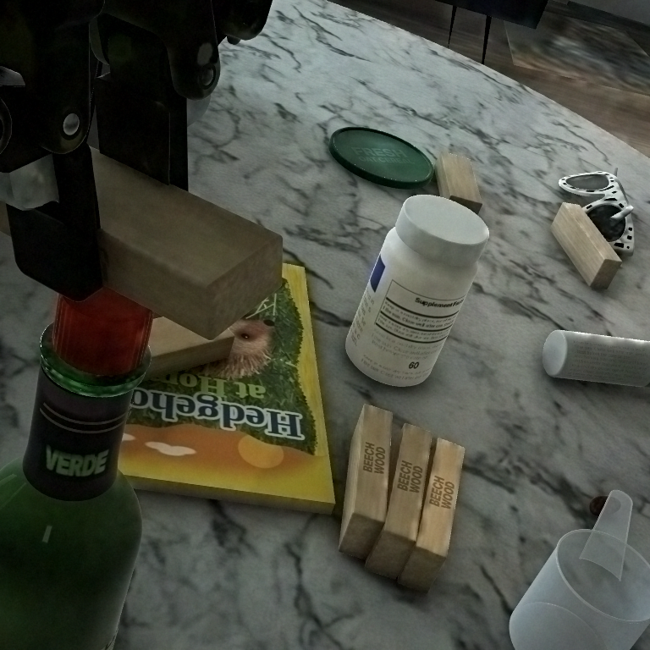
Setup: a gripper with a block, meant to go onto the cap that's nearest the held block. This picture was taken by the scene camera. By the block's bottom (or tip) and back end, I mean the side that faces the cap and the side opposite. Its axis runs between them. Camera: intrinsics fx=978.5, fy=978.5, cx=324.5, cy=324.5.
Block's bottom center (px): (118, 252)
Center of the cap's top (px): (108, 291)
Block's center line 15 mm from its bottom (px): (114, 197)
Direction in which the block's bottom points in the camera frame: [-0.08, 0.77, 0.64]
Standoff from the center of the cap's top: 11.9 mm
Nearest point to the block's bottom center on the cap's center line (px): (116, 251)
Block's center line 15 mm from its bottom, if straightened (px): (130, 197)
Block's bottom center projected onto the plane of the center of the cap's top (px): (110, 292)

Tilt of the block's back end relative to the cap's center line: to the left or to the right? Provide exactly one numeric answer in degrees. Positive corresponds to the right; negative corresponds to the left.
-12

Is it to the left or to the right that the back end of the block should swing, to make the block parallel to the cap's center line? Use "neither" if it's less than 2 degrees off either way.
Right

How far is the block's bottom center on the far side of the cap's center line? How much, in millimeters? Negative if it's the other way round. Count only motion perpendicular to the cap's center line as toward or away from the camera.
-0.2

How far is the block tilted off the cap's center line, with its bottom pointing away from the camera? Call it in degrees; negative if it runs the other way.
3

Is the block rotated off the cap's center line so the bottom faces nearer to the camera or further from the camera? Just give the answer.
Further
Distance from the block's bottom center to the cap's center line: 0.5 mm
